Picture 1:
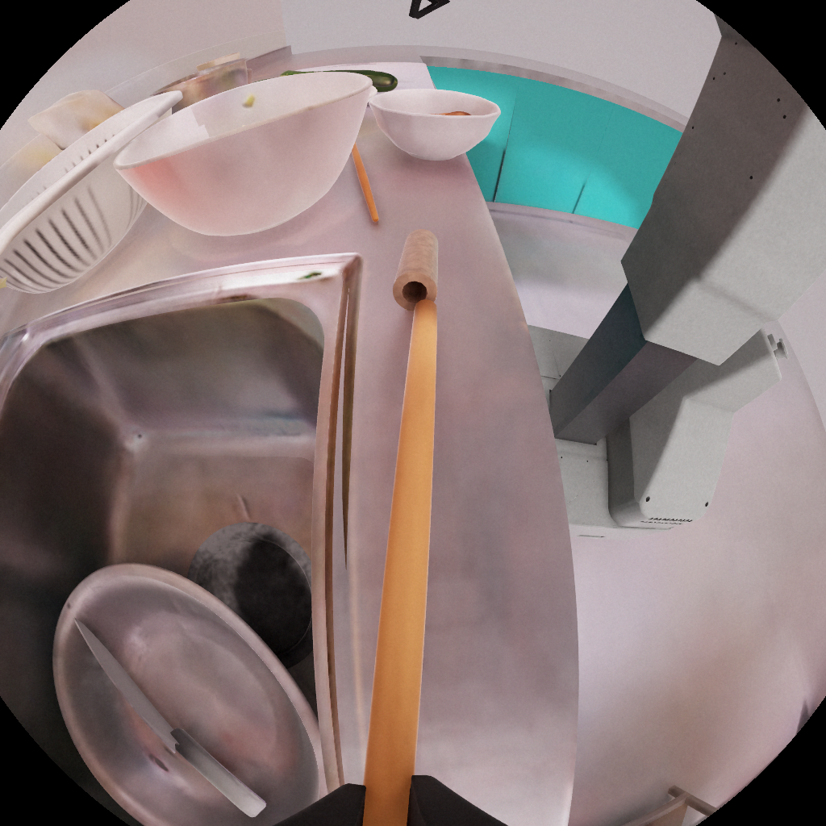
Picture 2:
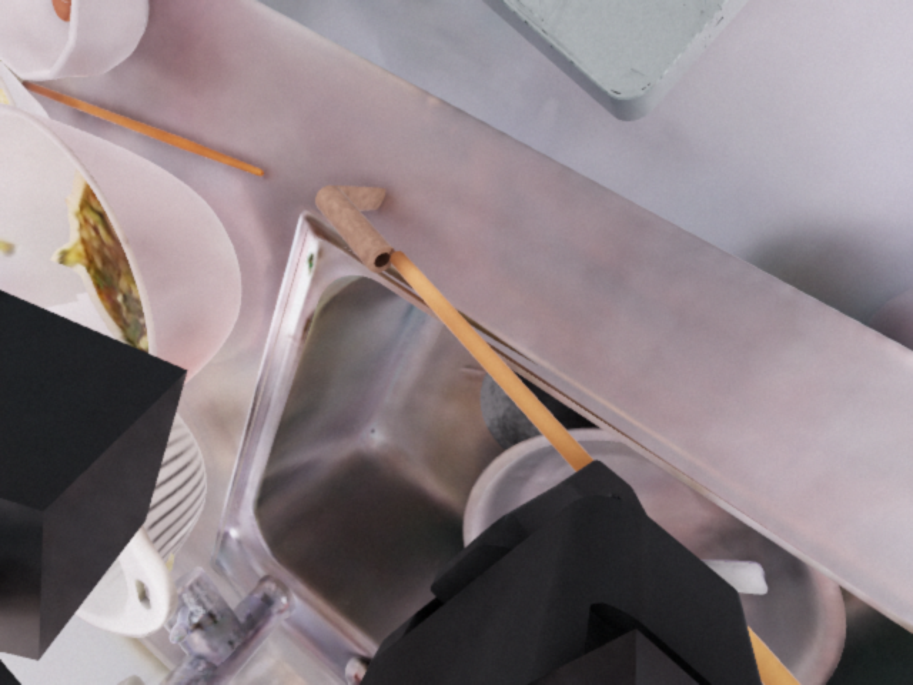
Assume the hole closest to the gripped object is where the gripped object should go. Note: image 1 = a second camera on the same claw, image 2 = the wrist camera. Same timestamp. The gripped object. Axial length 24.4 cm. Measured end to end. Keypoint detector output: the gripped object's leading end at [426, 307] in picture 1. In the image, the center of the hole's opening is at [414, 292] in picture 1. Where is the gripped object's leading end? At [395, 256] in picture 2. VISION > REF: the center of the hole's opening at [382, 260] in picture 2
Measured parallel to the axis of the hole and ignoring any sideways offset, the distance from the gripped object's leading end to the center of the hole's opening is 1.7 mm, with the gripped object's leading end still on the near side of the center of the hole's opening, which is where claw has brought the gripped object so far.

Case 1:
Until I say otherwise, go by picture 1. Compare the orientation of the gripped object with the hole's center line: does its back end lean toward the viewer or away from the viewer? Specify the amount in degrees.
away, 0.6°

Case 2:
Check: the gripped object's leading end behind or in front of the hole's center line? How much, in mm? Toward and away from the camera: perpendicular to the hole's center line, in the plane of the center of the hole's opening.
behind, 4.0 mm

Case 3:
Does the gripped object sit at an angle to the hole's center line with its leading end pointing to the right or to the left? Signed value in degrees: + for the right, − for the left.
-0.2

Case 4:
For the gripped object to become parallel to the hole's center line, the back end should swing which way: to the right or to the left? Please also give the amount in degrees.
left, 0.2°
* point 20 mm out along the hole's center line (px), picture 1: [409, 326]
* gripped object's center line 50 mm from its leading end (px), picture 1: [417, 431]
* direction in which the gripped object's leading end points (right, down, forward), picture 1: [0.07, -0.74, 0.67]
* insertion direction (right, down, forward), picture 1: [0.07, -0.73, 0.68]
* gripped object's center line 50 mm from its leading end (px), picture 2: [467, 336]
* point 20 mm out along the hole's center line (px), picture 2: [408, 290]
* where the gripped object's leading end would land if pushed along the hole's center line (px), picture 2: [393, 253]
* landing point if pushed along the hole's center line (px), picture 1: [426, 304]
